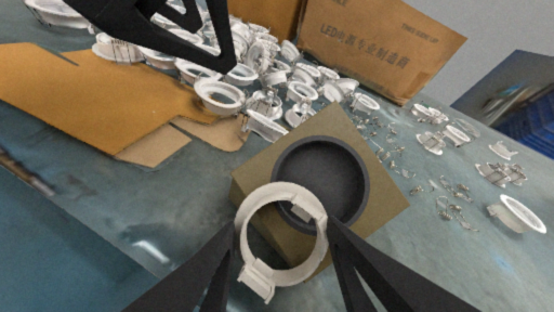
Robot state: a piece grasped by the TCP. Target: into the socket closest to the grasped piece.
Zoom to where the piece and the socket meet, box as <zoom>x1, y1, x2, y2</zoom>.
<zoom>150, 62, 400, 312</zoom>
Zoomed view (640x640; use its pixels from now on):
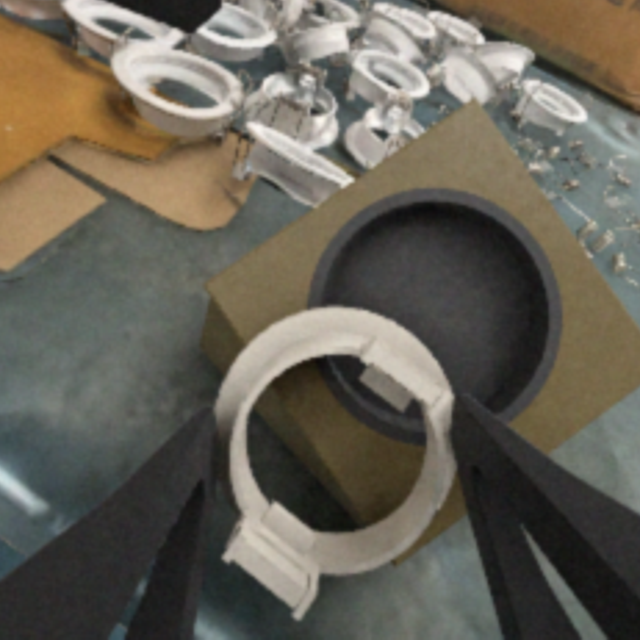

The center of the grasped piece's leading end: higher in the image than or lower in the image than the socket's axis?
lower

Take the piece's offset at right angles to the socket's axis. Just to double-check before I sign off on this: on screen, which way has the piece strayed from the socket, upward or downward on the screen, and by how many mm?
Downward, 28.0 mm

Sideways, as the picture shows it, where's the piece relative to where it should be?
Too far left

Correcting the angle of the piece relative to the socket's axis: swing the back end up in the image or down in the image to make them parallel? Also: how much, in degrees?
down, 5 degrees

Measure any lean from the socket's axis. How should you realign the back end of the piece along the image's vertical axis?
Tilt it down
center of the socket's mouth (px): (435, 315)
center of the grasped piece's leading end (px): (335, 430)
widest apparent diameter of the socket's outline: 233 px
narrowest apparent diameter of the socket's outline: 227 px
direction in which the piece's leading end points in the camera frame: [0.00, 0.13, 0.99]
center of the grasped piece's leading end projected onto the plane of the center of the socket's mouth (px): (334, 421)
